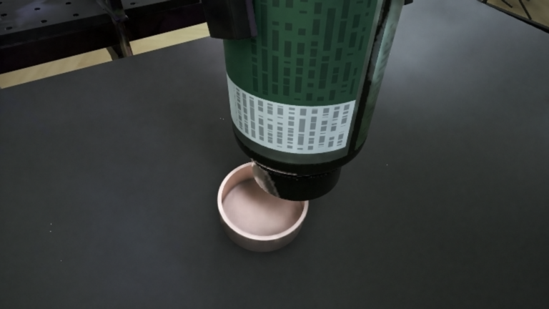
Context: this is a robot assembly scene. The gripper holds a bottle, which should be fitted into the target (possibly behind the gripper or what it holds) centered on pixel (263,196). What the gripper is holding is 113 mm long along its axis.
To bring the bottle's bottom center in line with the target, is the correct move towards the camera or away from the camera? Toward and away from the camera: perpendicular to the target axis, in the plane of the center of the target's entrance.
towards

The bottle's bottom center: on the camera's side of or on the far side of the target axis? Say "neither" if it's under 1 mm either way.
far side

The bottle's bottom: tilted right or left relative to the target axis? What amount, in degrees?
right, 5°

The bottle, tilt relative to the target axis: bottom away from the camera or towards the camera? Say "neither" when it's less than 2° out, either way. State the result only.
towards
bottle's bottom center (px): [295, 167]
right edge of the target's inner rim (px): [305, 203]
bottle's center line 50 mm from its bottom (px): [302, 85]
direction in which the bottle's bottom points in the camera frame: [-0.01, 0.74, 0.67]
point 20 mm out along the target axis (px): [265, 177]
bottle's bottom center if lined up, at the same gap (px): [265, 175]
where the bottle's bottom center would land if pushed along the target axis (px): [291, 188]
